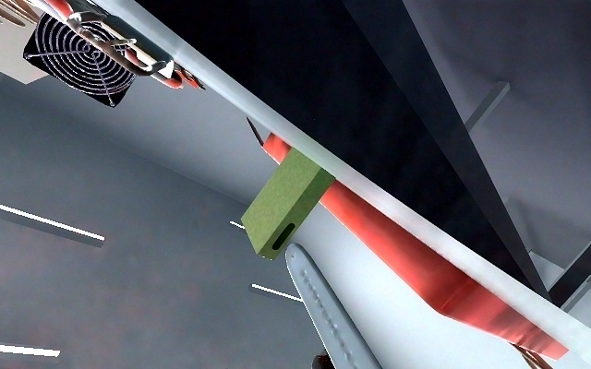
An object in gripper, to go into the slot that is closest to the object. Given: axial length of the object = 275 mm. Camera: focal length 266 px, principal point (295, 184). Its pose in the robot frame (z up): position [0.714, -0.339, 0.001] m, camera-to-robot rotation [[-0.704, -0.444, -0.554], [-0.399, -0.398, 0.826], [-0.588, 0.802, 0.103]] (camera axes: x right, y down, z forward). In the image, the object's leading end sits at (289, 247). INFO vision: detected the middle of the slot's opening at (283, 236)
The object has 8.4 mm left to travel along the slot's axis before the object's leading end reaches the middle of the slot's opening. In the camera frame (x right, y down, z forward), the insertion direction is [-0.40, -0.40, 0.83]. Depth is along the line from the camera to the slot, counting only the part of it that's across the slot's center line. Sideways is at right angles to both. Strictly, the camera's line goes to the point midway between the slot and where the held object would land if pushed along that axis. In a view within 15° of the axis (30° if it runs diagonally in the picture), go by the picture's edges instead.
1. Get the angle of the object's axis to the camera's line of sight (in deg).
40.6

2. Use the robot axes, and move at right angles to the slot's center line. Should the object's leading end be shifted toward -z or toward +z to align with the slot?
-z

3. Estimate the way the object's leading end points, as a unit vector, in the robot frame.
[-0.07, 1.00, -0.01]

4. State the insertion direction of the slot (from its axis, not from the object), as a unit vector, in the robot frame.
[0.00, 1.00, 0.00]

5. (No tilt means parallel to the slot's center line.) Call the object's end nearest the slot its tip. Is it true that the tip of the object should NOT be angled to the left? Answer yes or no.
no

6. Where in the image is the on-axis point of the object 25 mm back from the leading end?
(302, 269)

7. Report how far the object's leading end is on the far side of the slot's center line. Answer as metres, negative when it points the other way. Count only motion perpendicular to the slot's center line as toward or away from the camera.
0.0041

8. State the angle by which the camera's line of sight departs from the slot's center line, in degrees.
41.3

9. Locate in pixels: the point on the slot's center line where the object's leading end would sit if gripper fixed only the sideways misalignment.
(287, 243)

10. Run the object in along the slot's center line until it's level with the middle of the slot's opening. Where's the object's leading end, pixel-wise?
(285, 240)

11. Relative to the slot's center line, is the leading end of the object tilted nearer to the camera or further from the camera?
further

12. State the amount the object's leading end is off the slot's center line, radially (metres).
0.0041
